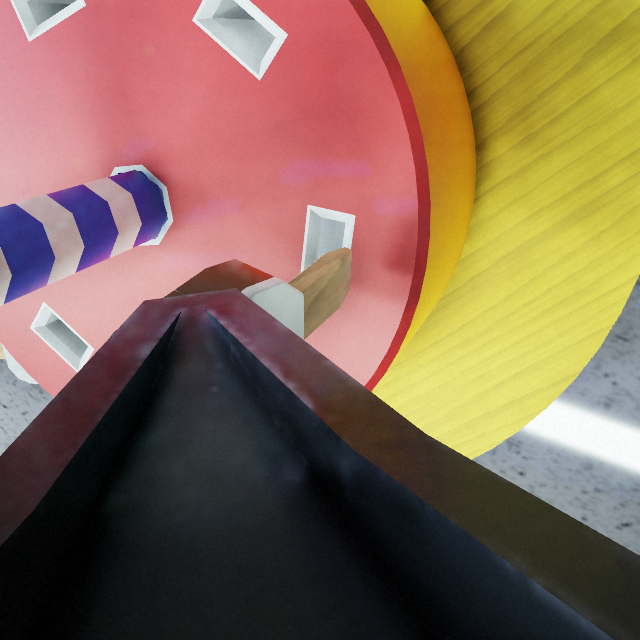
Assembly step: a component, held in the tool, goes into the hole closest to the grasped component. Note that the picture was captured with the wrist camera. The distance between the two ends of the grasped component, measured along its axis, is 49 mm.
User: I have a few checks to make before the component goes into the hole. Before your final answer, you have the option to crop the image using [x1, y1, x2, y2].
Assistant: [250, 180, 460, 390]
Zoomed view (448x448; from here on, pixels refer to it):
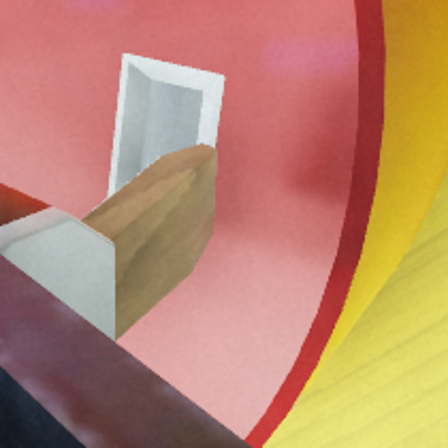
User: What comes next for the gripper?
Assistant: Swing the component's back end 14° right and 14° toward the top of the picture, pivoting on its leading end. Twist it 3° counterclockwise, as seen from its back end. Shift the component 6.0 mm left. Then slide it straight in.
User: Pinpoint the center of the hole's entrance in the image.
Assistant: (162, 155)
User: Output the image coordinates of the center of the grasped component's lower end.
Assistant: (208, 188)
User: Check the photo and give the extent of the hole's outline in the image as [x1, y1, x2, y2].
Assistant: [118, 69, 209, 237]
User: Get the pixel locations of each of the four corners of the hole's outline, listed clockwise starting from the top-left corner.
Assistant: (135, 69), (209, 86), (189, 237), (118, 219)
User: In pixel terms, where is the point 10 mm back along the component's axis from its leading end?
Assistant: (123, 260)
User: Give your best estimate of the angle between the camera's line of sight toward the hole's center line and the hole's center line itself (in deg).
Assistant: 27
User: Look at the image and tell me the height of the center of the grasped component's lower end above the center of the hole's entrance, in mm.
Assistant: 6.2
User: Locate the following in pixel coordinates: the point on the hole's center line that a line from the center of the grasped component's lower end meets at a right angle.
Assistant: (129, 177)
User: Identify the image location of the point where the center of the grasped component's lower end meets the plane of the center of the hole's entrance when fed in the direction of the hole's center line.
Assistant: (238, 164)
